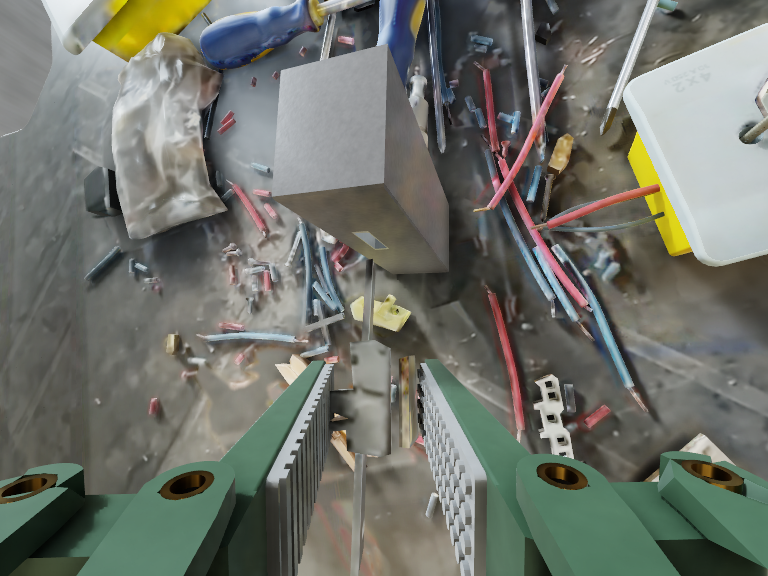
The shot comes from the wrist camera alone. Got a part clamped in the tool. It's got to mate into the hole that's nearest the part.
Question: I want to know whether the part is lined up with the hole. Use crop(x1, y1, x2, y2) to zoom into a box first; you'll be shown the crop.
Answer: crop(210, 220, 460, 470)
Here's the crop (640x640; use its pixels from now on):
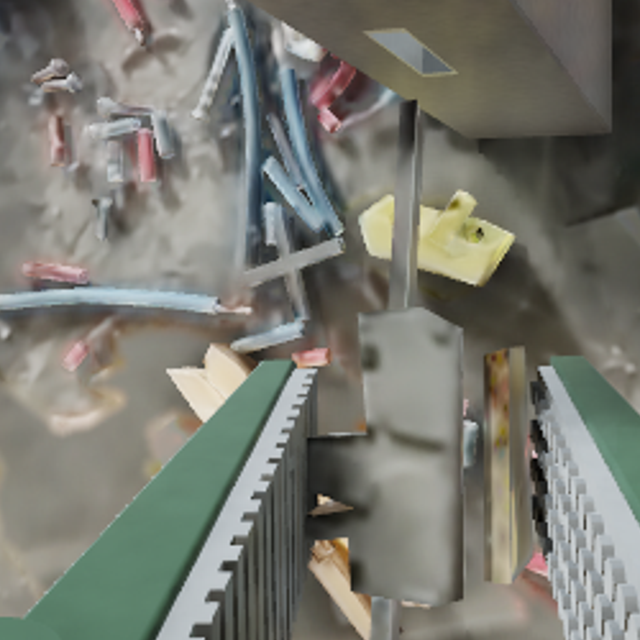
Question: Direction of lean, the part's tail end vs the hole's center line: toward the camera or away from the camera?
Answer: toward
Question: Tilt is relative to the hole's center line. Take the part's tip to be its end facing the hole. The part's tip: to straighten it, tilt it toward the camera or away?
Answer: Toward, by 7°.
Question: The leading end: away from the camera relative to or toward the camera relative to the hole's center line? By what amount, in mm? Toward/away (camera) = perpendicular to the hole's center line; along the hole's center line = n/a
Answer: away, 5.1 mm
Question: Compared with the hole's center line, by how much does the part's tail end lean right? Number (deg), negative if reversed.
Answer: 0
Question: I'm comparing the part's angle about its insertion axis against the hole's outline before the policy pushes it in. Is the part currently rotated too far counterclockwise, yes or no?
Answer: No.
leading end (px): (412, 119)
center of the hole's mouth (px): (414, 54)
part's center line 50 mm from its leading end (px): (403, 463)
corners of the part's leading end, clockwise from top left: (400, 98), (416, 99), (424, 138), (409, 137)
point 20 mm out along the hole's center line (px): (410, 188)
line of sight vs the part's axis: 72 degrees
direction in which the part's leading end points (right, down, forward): [0.02, -0.97, 0.26]
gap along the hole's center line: 8.8 mm
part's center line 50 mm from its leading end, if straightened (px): (402, 459)
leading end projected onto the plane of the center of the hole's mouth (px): (414, 63)
